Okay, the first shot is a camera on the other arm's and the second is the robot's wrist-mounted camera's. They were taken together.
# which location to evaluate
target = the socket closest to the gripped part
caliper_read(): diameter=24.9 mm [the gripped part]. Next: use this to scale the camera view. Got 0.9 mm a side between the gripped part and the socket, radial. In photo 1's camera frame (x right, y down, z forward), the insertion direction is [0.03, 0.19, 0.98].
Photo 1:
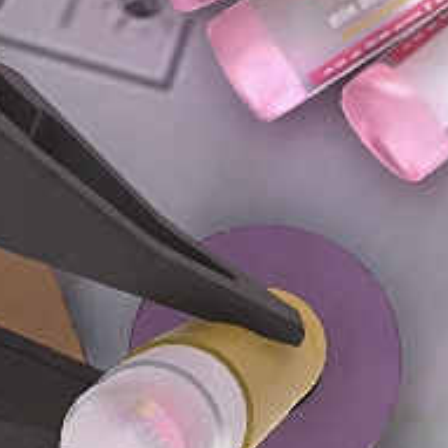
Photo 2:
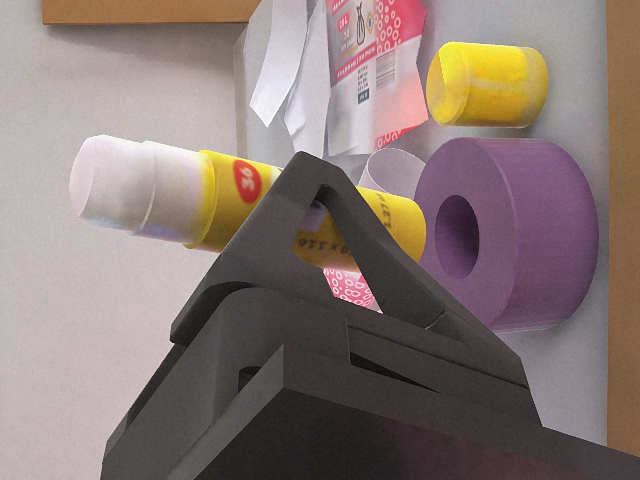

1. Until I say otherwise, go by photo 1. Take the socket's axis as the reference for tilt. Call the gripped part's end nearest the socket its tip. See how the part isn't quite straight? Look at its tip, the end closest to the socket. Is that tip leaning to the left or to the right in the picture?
Right
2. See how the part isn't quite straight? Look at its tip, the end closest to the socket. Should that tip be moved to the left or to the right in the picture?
Left
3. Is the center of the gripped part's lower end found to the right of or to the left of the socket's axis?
right
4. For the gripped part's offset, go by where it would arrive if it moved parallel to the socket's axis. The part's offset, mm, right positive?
2 mm
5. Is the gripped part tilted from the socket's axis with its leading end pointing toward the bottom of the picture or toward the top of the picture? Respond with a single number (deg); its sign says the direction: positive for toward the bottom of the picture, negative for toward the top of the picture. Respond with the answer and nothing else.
-16
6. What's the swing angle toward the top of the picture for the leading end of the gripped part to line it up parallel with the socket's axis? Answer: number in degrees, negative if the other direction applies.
-16
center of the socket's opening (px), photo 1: [264, 357]
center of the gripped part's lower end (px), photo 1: [268, 345]
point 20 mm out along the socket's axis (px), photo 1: [258, 347]
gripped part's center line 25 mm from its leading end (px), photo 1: [241, 366]
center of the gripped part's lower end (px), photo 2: [399, 238]
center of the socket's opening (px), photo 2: [455, 237]
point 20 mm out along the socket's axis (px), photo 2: [397, 239]
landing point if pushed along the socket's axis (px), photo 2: [452, 235]
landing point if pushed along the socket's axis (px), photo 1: [273, 355]
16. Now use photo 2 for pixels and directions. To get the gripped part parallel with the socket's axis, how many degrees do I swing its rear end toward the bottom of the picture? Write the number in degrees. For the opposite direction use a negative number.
10
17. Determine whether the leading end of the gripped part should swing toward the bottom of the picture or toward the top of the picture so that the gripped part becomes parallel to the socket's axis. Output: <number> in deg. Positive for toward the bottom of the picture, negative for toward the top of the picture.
-10
